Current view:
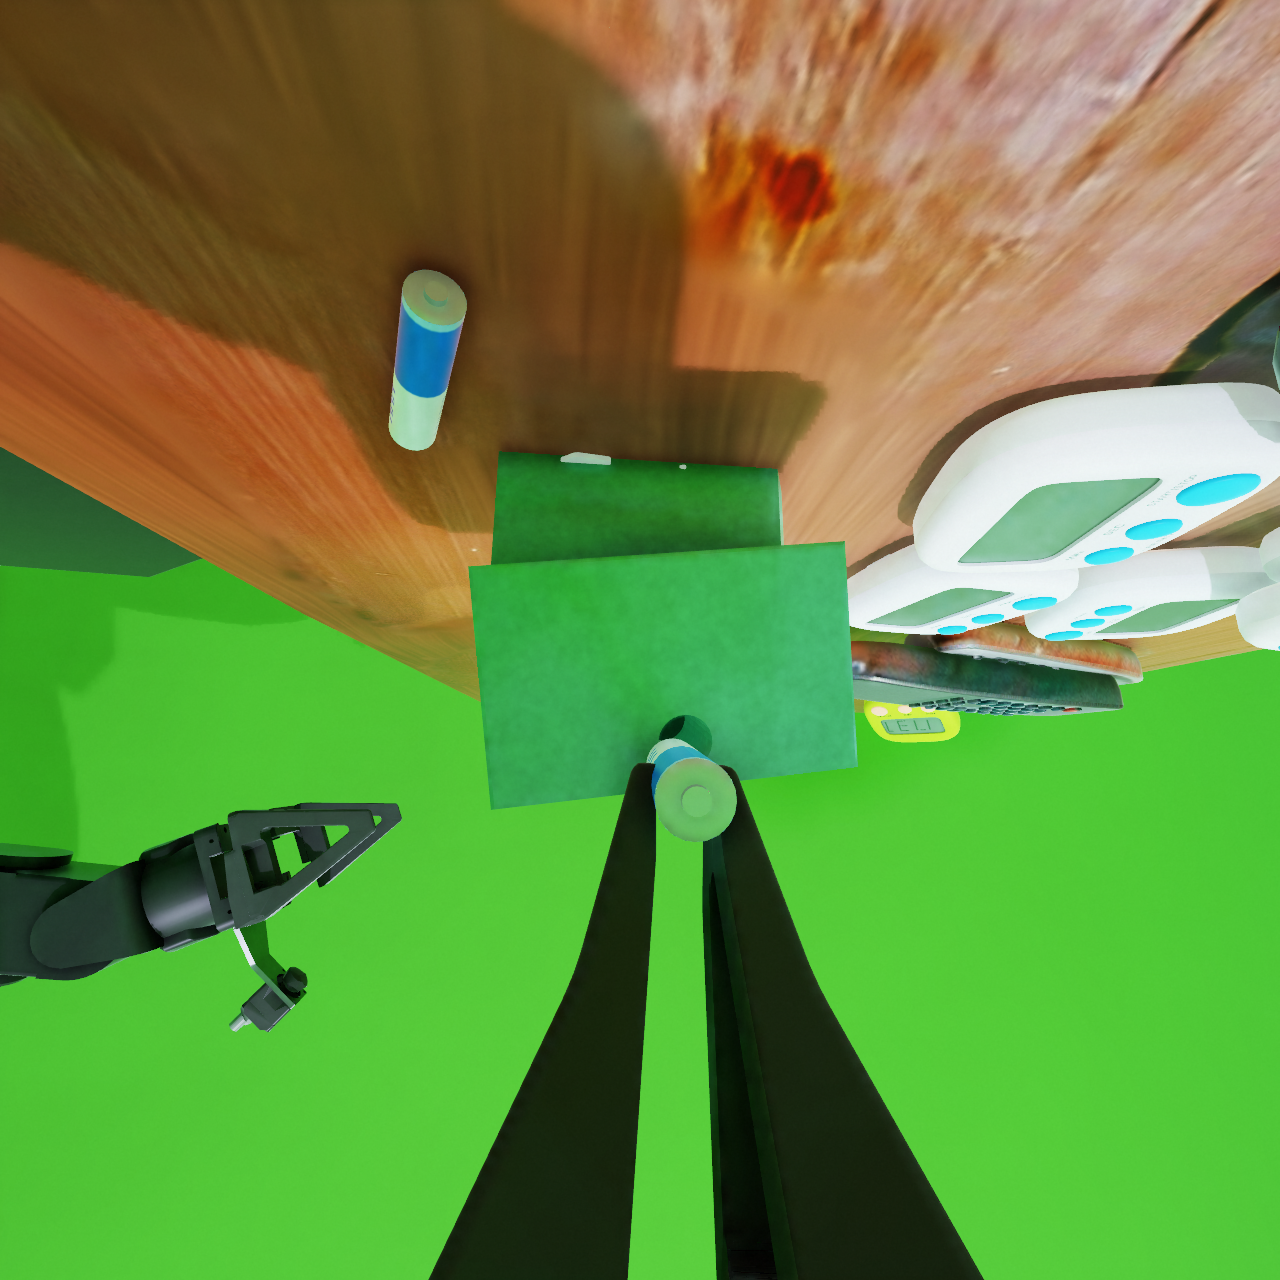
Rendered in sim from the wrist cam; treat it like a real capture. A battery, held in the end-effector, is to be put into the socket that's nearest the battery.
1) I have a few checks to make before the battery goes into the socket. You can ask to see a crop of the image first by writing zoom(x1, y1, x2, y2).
zoom(570, 670, 790, 890)
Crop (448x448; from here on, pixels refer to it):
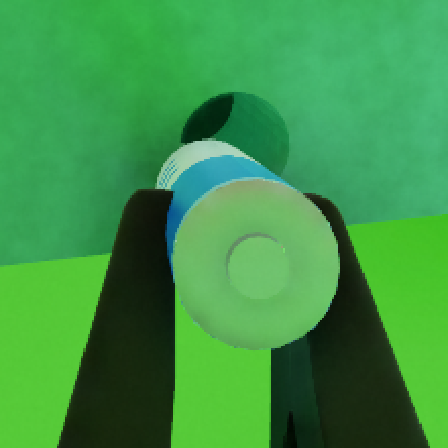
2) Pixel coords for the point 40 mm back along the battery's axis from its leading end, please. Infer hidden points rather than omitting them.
(249, 255)
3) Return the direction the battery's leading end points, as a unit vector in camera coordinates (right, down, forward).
[-0.01, 0.10, 0.99]
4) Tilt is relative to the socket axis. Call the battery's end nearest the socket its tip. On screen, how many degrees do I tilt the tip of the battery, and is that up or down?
9°, up
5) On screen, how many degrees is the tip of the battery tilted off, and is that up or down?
9°, down
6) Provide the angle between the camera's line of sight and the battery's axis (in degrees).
7°
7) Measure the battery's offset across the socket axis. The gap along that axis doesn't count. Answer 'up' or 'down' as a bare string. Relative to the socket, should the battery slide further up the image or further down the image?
up
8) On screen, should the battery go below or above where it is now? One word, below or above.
above
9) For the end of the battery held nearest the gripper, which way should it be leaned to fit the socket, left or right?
right
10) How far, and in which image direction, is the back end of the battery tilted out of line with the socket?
7° to the left
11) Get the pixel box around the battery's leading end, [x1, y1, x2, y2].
[155, 139, 261, 247]
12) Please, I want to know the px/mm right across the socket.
10.0
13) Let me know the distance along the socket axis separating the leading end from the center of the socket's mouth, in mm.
1.8 mm
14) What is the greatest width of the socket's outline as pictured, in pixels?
112 px
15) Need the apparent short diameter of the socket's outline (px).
108 px
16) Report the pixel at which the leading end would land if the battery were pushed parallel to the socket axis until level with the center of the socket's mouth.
(204, 188)
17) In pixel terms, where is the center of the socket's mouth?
(235, 146)
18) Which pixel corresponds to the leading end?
(208, 192)
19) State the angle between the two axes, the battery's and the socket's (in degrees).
11°
